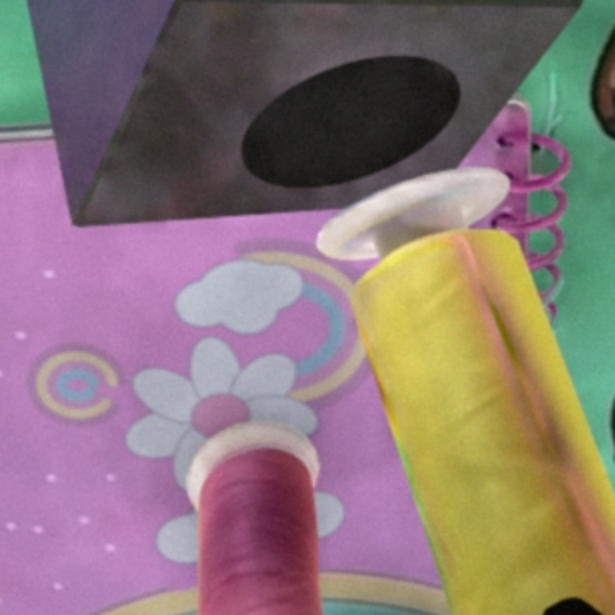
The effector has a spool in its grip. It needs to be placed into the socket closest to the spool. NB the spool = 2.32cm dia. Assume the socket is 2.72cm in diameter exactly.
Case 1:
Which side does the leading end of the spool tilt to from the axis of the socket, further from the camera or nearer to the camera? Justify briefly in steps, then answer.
If it were straight, the spool would be seen about 65° from end-on
It's seen about 73° from end-on
Its back end leans 73 - 65 = 8° further from the camera, so its leading end points nearer to the camera
Answer: Nearer
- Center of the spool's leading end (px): [411, 209]
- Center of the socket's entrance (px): [352, 125]
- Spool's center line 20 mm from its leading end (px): [472, 379]
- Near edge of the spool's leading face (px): [401, 178]
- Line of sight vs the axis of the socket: 61 degrees
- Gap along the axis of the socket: 12.7 mm
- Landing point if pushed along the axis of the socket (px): [378, 117]
